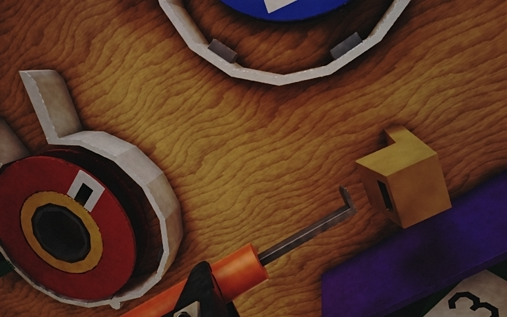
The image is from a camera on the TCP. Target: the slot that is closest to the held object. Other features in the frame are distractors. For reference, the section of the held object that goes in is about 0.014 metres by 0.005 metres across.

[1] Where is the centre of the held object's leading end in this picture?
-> (350, 198)

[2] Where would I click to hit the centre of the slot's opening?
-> (386, 197)

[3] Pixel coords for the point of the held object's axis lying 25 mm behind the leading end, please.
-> (302, 225)

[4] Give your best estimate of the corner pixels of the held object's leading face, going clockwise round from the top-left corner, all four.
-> (341, 184), (346, 187), (358, 212), (353, 208)

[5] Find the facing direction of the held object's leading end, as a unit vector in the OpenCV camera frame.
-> [0.87, -0.48, 0.04]

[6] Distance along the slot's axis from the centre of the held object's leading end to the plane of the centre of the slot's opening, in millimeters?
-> 12.6 mm

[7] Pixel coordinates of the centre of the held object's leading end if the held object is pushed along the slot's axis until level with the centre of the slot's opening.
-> (374, 187)

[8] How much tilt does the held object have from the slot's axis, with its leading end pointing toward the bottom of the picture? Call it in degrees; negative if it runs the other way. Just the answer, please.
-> -5.3

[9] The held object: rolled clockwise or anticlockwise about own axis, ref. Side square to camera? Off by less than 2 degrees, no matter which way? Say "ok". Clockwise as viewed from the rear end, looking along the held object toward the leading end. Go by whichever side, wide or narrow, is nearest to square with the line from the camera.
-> Clockwise

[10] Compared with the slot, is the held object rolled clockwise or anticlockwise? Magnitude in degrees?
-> 1.4 degrees clockwise

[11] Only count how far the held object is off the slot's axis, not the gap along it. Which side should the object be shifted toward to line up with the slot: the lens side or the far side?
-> the lens side

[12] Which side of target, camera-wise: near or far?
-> Far.

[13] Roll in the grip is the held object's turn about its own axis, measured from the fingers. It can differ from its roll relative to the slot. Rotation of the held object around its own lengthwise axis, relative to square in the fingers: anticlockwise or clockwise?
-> Anticlockwise

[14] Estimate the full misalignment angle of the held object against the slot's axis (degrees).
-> 5.3
